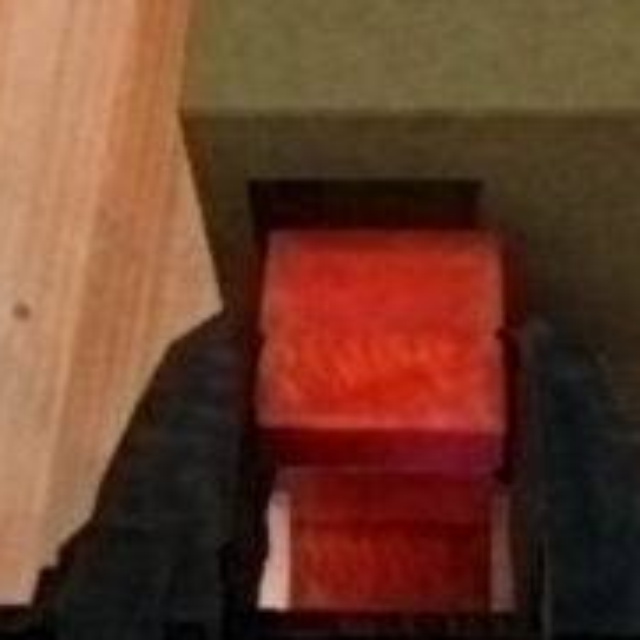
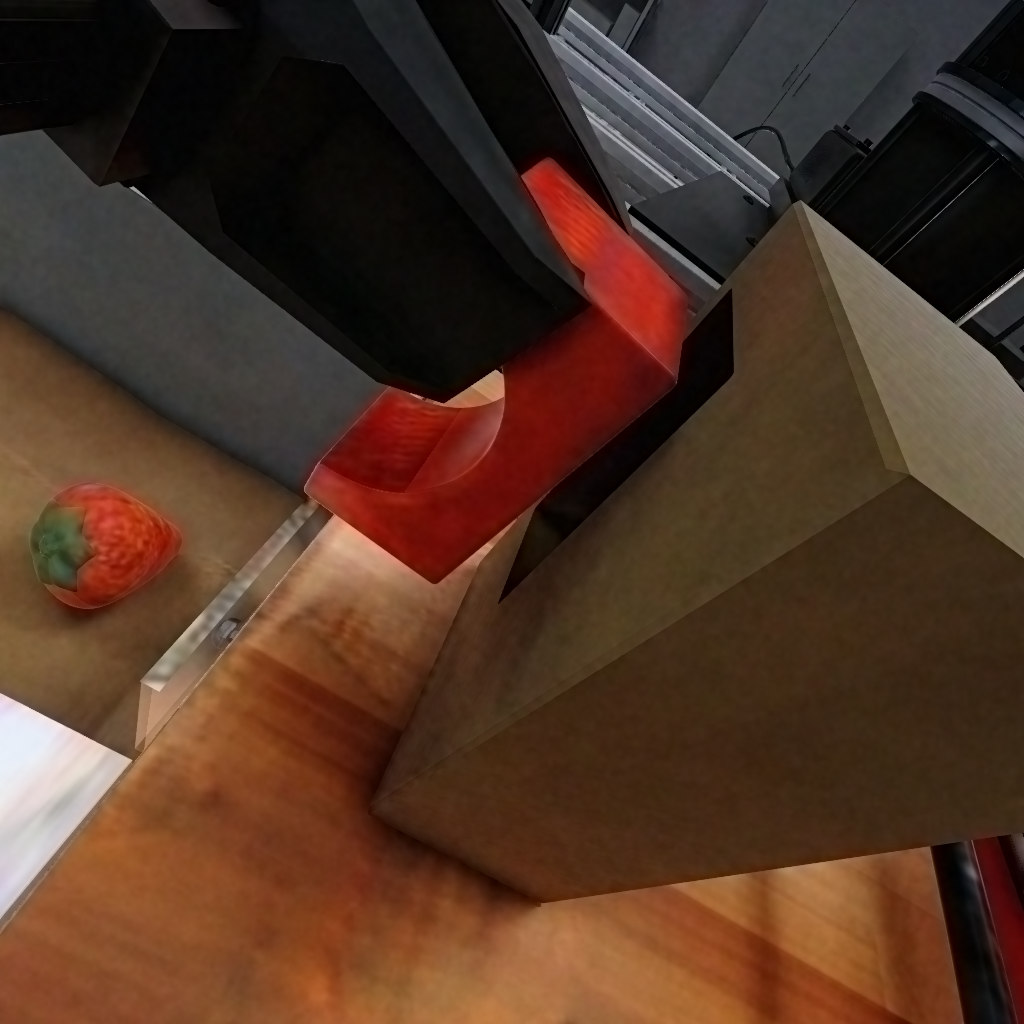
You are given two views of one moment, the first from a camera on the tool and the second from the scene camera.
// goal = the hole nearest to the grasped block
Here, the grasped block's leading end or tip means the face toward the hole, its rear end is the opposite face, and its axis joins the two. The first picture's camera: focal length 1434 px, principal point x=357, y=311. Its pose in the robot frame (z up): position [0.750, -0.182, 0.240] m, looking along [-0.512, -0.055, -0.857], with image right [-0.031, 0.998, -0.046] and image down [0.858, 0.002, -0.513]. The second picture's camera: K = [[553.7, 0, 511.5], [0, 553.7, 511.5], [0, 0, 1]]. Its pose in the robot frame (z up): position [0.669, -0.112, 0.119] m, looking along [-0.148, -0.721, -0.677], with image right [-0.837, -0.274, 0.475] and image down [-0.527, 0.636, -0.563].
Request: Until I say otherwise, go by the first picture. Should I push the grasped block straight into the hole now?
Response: Not yet. Swing the grasped block's rear end 7 degrees away from the camera, pivoting on its leading end. Shift the grasped block 3 mm left and 3 mm toward the camera. Then slide it straight in.
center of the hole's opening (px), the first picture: x=372, y=308
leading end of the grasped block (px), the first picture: x=390, y=369
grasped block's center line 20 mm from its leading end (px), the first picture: x=386, y=493
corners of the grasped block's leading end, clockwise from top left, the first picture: x=269, y=226, x=501, y=226, x=486, y=483, x=303, y=481
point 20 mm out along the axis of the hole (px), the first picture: x=368, y=436
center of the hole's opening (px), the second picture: x=601, y=463
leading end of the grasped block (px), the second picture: x=550, y=457
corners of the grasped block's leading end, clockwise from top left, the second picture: x=482, y=495, x=692, y=297, x=681, y=383, x=434, y=588
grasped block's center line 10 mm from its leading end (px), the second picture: x=505, y=420
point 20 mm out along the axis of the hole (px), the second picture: x=505, y=399
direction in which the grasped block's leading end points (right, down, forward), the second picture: [0.77, 0.60, 0.23]
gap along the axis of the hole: 8 mm
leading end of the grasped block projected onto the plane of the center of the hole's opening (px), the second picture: x=589, y=482
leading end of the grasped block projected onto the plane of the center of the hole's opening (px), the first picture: x=391, y=318

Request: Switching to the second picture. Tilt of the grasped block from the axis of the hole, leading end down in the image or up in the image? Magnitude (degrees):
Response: down, 6 degrees
